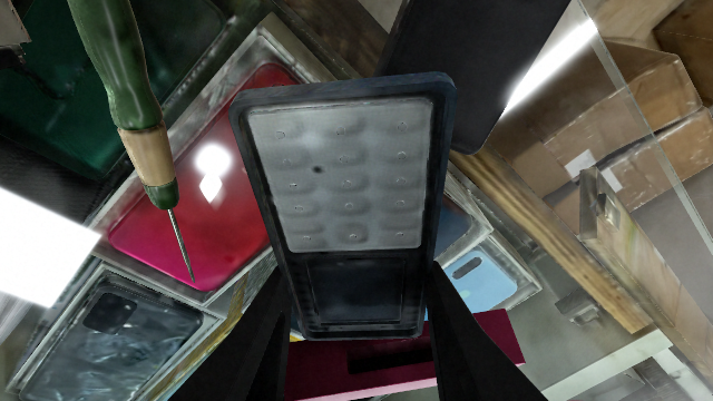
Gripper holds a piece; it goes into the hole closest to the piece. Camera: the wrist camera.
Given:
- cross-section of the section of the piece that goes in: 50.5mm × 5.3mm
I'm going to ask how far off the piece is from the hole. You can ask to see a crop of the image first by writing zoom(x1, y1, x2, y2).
zoom(180, 0, 580, 400)
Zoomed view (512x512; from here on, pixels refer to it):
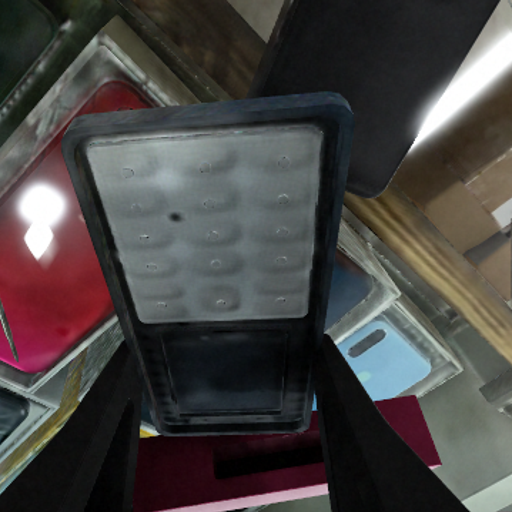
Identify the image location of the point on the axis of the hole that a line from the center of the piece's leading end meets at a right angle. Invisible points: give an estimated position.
x=294, y=444
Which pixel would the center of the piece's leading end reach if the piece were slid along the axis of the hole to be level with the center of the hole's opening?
x=233, y=435
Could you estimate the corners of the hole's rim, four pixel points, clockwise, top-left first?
x=211, y=447, x=365, y=422, x=374, y=453, x=214, y=479
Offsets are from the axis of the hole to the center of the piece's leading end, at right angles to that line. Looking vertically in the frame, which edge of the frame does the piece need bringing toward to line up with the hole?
The bottom edge
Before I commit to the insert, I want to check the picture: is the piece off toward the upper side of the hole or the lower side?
It's off toward the upper side in the picture.
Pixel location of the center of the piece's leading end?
x=232, y=427
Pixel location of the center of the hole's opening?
x=292, y=450
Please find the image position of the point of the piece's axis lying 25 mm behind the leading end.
x=227, y=388
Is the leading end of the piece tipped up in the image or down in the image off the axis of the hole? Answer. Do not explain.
Down
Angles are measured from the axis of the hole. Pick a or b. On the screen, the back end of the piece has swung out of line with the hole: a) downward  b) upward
b
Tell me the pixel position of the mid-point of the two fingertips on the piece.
x=226, y=348
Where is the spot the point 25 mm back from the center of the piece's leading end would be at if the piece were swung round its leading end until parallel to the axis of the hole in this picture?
x=229, y=407
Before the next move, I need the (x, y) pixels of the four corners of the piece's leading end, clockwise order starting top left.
x=162, y=422, x=302, y=418, x=304, y=433, x=160, y=437
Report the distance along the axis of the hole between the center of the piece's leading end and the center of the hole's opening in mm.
Unclear from nearly end-on: probably 0 to 18 mm. A side view would settle it.
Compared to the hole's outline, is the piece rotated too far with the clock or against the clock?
with
